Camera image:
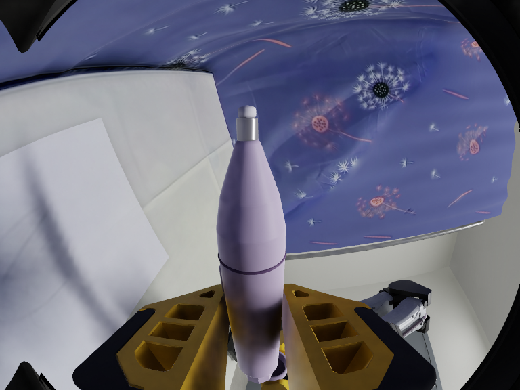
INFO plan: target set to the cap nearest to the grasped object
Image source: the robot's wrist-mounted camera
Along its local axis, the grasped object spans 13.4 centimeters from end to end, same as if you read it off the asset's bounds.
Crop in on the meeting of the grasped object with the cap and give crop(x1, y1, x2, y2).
crop(200, 280, 310, 390)
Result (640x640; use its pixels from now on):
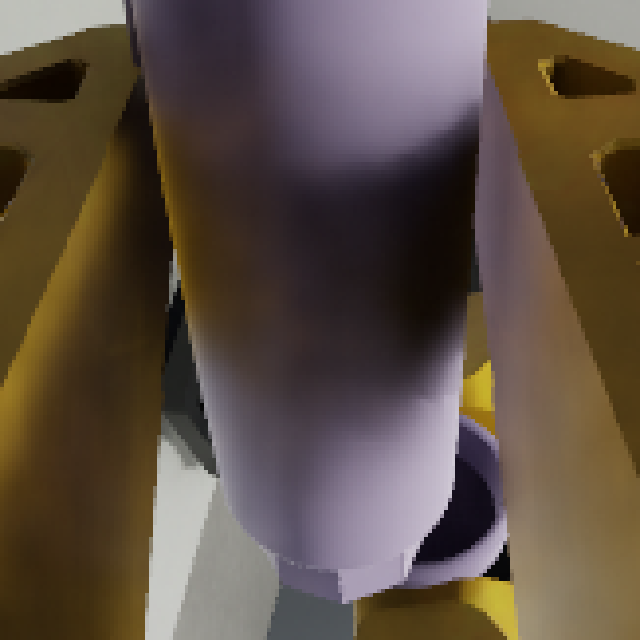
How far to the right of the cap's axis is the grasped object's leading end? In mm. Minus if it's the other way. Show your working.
Leading end at [341, 532], cap at [418, 488]
Gap along the axis ≈ 7.0 mm
Pushed straight in, it lands at [342, 548]
Its miss has a component of 74.8 px to the left
Scale that way ≈ 9.47 px/mm
Offset = 74.8 / 9.47 = 7.9 mm
Answer: -7.9
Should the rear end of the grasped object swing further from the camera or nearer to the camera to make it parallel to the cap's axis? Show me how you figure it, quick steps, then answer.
If it were straight, the grasped object would be seen about 15° from end-on
It's seen about 25° from end-on
Its rear end leans 25 - 15 = 10° further from the camera, so its leading end points nearer to the camera
Answer: Nearer
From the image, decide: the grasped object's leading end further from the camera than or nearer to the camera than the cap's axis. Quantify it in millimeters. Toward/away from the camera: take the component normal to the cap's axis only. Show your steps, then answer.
Leading end at [341, 532], cap at [418, 488]
Gap along the axis ≈ 7.0 mm
Pushed straight in, it lands at [342, 548]
Its miss has a component of 61.0 px nearer to the camera
Scale that way ≈ 8.29 px/mm
Offset = 61.0 / 8.29 = 7.4 mm
Answer: Nearer, 7.4 mm
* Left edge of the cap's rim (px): [332, 487]
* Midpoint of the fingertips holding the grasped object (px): [313, 73]
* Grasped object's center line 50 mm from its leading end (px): [324, 262]
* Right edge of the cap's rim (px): [504, 486]
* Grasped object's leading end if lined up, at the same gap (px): [420, 469]
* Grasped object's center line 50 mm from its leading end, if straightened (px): [326, 359]
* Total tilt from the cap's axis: 10 deg
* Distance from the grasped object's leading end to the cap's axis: 10.8 mm
